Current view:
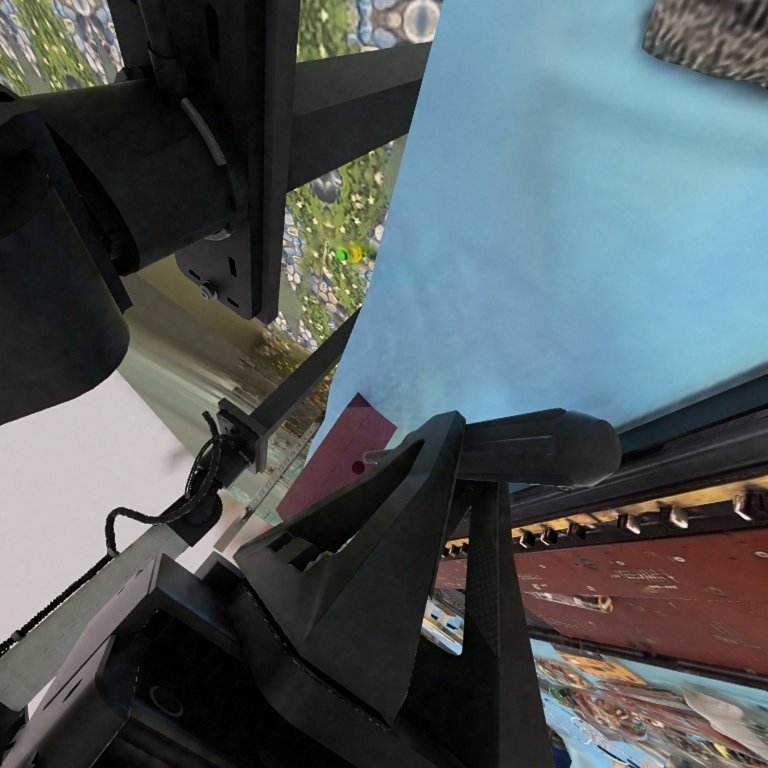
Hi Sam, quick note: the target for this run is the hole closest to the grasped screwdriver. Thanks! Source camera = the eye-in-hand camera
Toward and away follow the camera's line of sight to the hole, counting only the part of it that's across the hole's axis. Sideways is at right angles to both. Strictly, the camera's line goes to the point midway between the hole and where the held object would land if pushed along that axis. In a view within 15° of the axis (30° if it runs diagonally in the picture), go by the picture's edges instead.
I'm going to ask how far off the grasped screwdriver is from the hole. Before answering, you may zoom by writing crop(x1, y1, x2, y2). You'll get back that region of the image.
crop(300, 410, 400, 510)
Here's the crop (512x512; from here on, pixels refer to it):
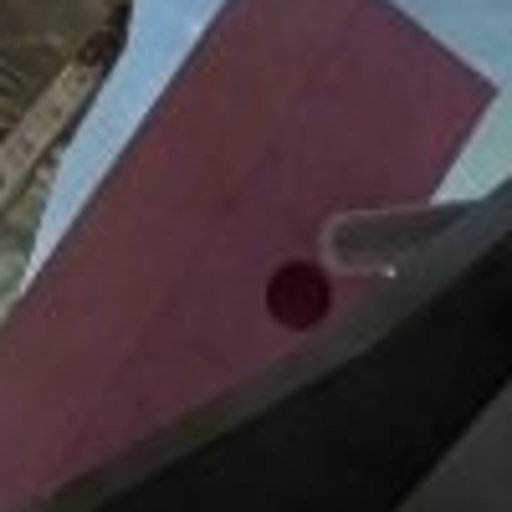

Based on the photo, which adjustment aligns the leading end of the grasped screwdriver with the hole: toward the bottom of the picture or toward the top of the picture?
down

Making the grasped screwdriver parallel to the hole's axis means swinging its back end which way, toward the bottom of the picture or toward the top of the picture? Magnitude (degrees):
down, 8°

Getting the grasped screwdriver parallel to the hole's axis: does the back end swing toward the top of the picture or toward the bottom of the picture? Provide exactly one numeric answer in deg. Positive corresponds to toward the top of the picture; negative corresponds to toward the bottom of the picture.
-8
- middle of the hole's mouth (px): [299, 295]
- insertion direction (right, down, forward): [-0.46, 0.07, 0.89]
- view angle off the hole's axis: 25°
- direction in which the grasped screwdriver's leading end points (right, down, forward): [-0.47, 0.21, 0.85]
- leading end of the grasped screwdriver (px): [340, 243]
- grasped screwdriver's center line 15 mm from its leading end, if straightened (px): [400, 262]
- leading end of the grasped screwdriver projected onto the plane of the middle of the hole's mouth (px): [272, 221]

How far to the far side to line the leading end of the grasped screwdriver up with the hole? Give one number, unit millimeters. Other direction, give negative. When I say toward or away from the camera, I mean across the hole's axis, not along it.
6.6

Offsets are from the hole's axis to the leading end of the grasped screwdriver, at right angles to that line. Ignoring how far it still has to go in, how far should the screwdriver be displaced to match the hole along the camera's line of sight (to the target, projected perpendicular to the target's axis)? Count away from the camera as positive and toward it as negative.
+6.6 mm
